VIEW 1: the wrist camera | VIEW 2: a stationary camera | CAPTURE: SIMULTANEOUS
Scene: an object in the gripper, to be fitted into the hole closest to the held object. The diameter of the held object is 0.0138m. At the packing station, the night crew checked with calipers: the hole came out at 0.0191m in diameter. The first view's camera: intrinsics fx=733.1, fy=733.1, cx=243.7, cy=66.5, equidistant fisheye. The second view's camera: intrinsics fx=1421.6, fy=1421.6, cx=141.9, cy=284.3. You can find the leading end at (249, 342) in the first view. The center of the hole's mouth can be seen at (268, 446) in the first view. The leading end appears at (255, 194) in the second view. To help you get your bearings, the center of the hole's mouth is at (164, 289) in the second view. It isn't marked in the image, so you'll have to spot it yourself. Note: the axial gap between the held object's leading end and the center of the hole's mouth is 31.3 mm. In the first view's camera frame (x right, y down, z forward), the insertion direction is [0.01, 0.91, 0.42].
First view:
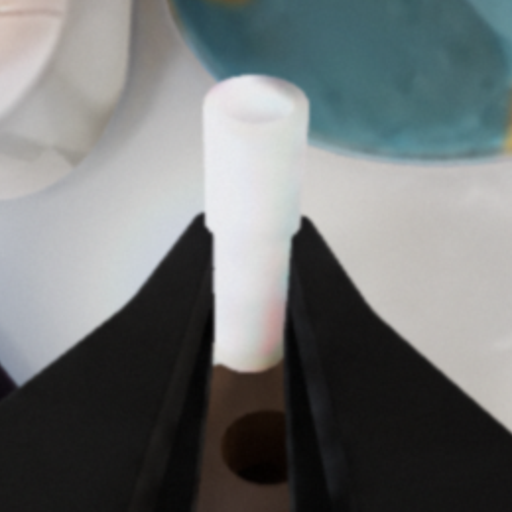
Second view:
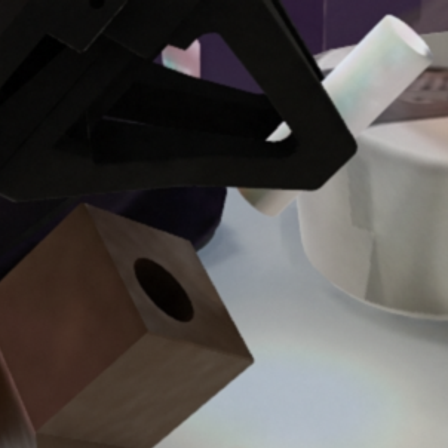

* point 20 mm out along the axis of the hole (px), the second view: (223, 235)
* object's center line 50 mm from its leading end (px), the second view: (409, 37)

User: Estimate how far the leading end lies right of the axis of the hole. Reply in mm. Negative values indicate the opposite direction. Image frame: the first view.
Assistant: -4
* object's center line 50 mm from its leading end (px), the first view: (256, 101)
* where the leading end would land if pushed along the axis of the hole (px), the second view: (162, 279)
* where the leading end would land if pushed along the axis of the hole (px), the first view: (250, 444)

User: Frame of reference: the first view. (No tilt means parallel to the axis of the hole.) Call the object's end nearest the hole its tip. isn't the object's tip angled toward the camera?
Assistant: no

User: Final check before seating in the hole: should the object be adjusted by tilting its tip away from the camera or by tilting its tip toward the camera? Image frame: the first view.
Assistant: It should be adjusted by tilting its tip 5.0° toward the camera.

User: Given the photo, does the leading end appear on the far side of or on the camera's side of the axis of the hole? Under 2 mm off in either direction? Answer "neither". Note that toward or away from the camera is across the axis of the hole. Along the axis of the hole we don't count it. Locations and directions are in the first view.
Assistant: neither

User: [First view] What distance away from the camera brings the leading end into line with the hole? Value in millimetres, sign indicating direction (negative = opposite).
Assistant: 0
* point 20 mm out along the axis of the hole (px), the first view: (269, 384)

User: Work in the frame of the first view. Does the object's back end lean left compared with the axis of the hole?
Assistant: no

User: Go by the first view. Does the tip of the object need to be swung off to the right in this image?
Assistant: Yes.

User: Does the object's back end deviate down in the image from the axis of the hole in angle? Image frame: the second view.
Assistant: no

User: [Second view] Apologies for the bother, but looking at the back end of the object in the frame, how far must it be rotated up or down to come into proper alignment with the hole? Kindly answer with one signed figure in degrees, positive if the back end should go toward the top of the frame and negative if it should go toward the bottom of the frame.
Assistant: -2.9°
